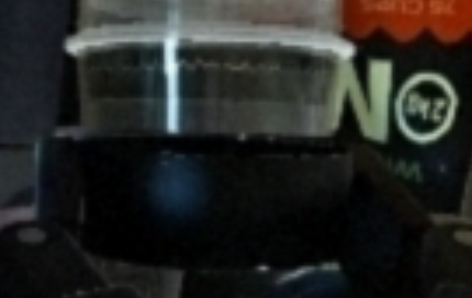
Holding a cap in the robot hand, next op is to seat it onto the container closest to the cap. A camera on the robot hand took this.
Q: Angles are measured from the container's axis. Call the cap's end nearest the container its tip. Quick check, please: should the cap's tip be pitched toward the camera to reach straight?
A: No
